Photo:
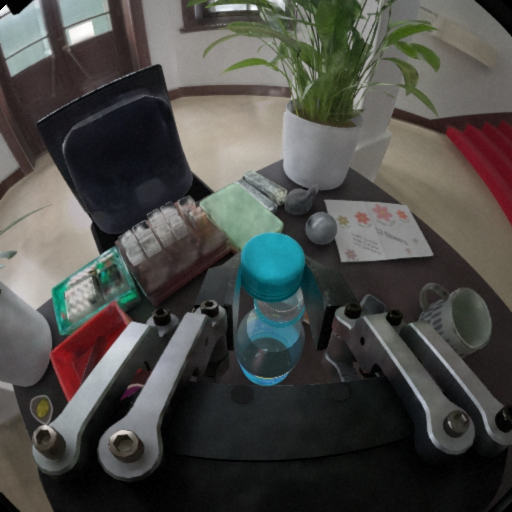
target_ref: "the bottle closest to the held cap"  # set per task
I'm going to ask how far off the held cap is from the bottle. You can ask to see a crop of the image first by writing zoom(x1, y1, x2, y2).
zoom(220, 240, 330, 350)
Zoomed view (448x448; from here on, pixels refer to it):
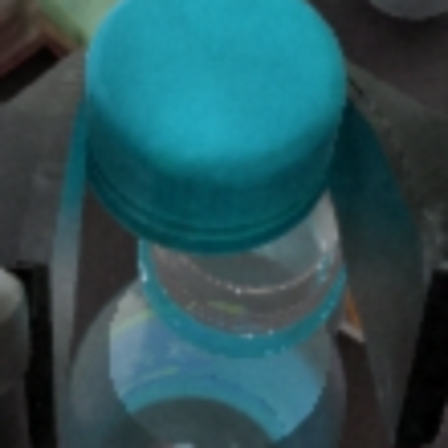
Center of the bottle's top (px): [254, 211]
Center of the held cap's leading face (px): [207, 142]
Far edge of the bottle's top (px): [267, 129]
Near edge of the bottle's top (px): [239, 299]
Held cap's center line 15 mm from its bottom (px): [216, 72]
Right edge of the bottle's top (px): [347, 227]
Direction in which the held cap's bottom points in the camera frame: [-0.02, 0.59, 0.81]
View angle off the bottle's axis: 26°
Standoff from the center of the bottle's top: 0.5 cm
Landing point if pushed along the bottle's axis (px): [205, 161]

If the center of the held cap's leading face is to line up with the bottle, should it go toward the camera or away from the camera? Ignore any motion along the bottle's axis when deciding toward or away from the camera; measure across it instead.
Toward

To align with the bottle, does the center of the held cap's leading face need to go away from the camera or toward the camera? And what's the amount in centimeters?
Toward, 0.6 cm
